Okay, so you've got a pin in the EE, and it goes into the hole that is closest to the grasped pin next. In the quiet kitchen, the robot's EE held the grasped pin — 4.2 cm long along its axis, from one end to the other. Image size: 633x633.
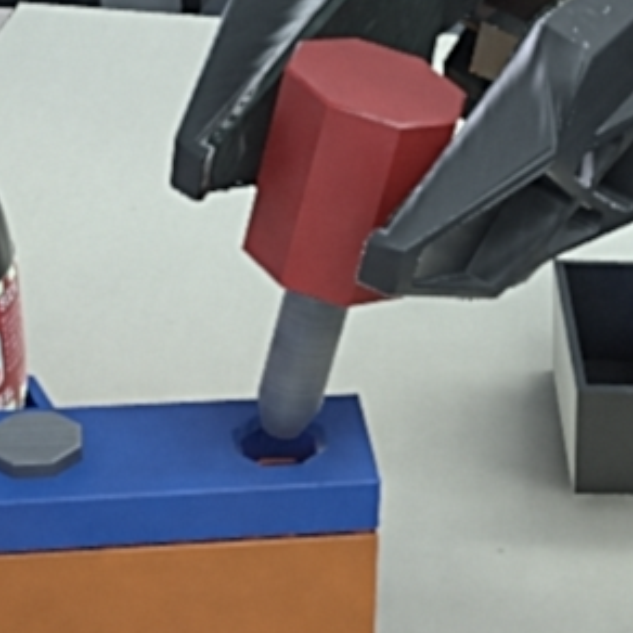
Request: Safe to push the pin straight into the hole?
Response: No. Tilt the pin's tail end 13° left and 2° away from the camera, pivoting on its bottom. Then slide it straight in.
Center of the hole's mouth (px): (279, 439)
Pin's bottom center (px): (280, 428)
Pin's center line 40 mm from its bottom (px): (372, 98)
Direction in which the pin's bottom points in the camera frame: [-0.28, 0.79, 0.54]
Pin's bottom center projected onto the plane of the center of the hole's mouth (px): (280, 439)
